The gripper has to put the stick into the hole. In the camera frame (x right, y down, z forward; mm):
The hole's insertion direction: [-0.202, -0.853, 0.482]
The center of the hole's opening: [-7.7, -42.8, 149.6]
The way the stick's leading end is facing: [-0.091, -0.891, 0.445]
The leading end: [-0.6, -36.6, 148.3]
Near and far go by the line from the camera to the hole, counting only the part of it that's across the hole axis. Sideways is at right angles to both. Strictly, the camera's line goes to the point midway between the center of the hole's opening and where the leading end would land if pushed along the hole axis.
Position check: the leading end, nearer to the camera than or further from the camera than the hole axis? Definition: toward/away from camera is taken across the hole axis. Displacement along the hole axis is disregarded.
further
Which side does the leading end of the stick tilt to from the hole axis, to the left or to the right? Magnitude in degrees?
6.8° right
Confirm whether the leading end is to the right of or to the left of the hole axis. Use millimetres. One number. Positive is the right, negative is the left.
5.4
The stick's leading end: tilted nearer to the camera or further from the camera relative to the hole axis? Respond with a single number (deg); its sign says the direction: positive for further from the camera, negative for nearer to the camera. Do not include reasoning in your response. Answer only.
-1.9
